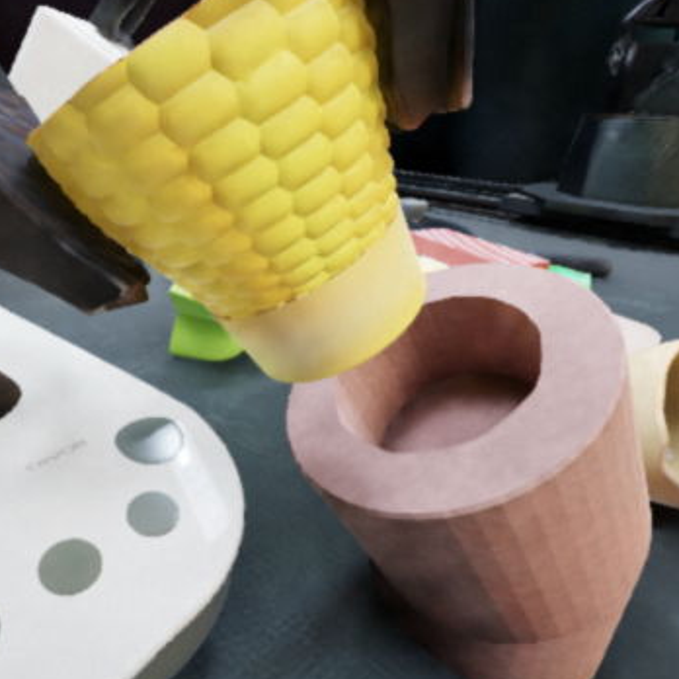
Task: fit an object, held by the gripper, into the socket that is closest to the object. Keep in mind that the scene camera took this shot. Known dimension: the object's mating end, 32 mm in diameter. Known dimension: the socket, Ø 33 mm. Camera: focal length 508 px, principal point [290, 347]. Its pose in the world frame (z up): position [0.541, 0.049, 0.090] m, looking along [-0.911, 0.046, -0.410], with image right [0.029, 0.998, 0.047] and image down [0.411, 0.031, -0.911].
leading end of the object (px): [340, 320]
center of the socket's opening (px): [429, 365]
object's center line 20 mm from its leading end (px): [267, 198]
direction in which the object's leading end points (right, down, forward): [0.50, 0.74, 0.46]
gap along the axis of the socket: 15.9 mm
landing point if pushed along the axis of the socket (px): [381, 392]
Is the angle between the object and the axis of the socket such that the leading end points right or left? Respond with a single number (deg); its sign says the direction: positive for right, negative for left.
1
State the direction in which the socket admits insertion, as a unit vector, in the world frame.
[-0.20, 0.51, -0.84]
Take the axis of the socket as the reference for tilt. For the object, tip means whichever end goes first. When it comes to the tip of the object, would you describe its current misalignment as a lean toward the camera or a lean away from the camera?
Toward
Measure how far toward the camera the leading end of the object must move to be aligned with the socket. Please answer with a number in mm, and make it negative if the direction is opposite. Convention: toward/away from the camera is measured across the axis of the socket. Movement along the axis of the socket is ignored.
-0.8
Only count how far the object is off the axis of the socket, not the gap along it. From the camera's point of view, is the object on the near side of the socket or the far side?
The near side.
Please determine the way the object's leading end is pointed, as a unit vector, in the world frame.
[-0.10, 0.54, -0.84]
